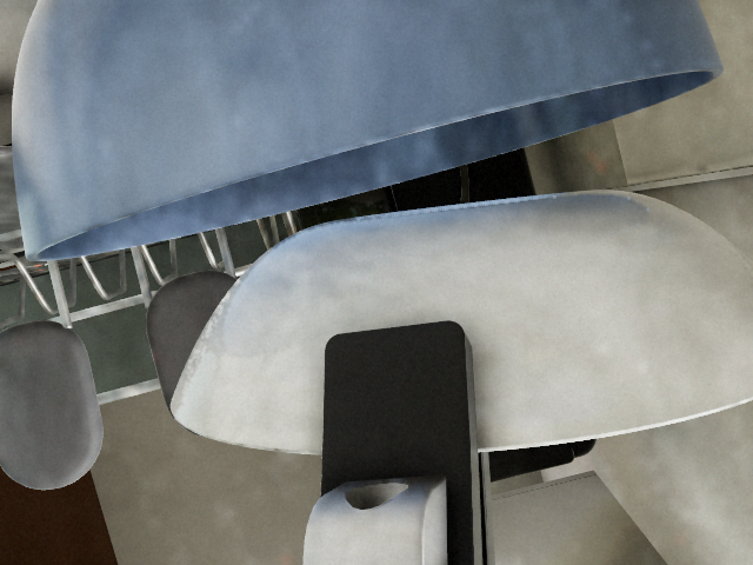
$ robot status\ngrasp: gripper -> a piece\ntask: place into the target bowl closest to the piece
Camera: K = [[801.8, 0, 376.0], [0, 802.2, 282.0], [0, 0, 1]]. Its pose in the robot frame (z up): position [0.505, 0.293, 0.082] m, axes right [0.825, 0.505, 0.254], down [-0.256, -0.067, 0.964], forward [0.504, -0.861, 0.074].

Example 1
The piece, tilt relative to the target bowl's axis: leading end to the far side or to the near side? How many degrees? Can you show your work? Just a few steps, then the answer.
Leading end at (461, 205)
30 mm back along its center line: (475, 337)
If it were straight, that would be at (493, 334)
The difference has a component of 0.4 px to the far side
At about 0.78 px/mm, that's 0.4 / 0.78 = 0.5 mm
Its back end leans asin(0.5 / 30) = 1° that way, so its leading end points to the near side
Final answer: 1° to the near side
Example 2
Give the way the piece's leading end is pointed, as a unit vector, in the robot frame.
[0.10, 0.09, -0.99]
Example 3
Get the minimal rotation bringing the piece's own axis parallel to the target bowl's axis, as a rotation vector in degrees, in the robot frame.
[-5, 6, 0]
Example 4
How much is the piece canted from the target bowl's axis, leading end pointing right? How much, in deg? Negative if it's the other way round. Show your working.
Leading end at (461, 205)
30 mm back along its center line: (475, 337)
If it were straight, that would be at (493, 334)
The difference has a component of 18.4 px left
At about 4.43 px/mm, that's 18.4 / 4.43 = 4.2 mm
Its back end leans asin(4.2 / 30) = 8° that way, so its leading end points right
Final answer: 8
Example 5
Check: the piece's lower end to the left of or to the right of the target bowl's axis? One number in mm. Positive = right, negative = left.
18.6
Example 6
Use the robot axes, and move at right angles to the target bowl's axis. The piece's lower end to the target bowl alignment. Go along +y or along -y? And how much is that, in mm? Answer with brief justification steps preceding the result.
Move right ≈ -18.6 mm, along [0.82, 0.57, 0.00]
Move to the far side ≈ 26.8 mm, along [0.57, -0.82, 0.00]
y: -18.6 × 0.57 + 26.8 × -0.82 = -32.6 mm
Final answer: 32.6 mm -y
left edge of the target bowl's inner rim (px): (71, 254)
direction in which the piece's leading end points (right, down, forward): [-0.12, -0.99, -0.10]
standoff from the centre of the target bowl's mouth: 13.4 mm
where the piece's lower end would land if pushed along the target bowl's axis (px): (446, 146)
